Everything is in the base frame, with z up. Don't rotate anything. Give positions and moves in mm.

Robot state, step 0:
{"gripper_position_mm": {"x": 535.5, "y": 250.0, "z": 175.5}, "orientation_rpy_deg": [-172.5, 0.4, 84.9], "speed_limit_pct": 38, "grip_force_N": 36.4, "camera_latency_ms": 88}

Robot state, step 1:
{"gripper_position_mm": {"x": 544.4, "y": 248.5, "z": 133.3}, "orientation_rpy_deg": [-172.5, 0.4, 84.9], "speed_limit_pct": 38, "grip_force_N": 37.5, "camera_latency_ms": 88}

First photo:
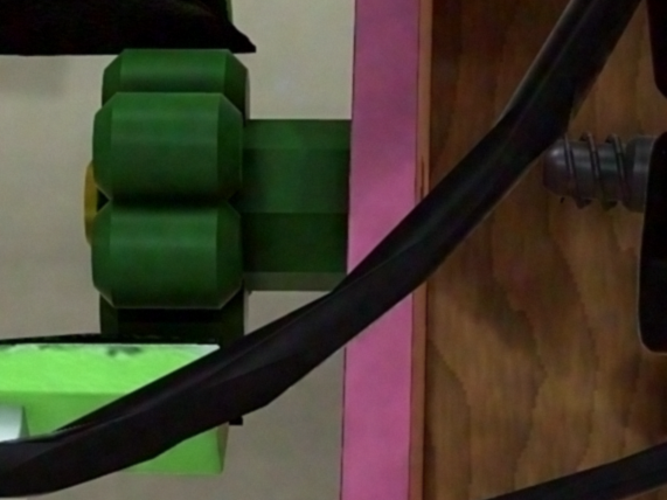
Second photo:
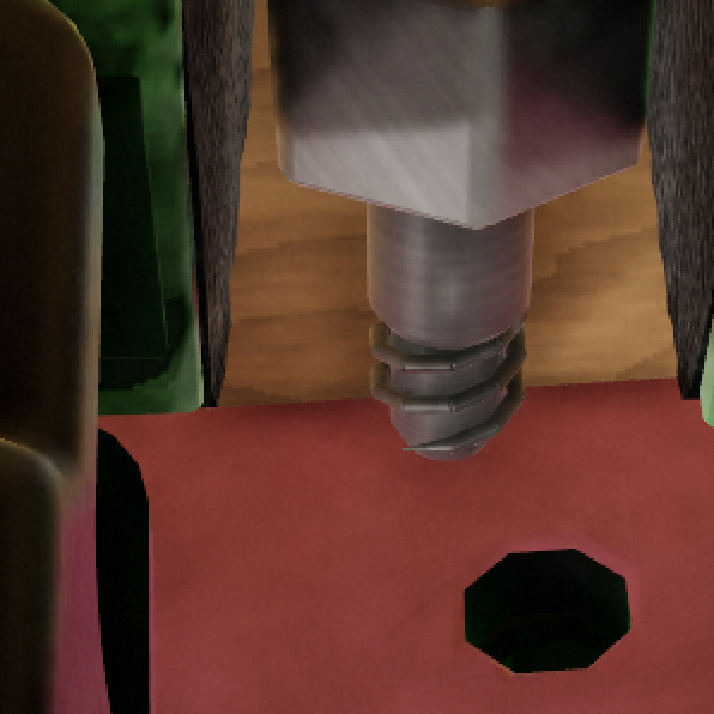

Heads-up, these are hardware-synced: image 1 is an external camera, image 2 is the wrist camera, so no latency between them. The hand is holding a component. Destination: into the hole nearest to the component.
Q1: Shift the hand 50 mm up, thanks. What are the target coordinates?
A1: {"x": 544.4, "y": 248.5, "z": 183.3}
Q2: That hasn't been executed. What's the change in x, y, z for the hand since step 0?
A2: {"x": 8.9, "y": -1.5, "z": -42.2}
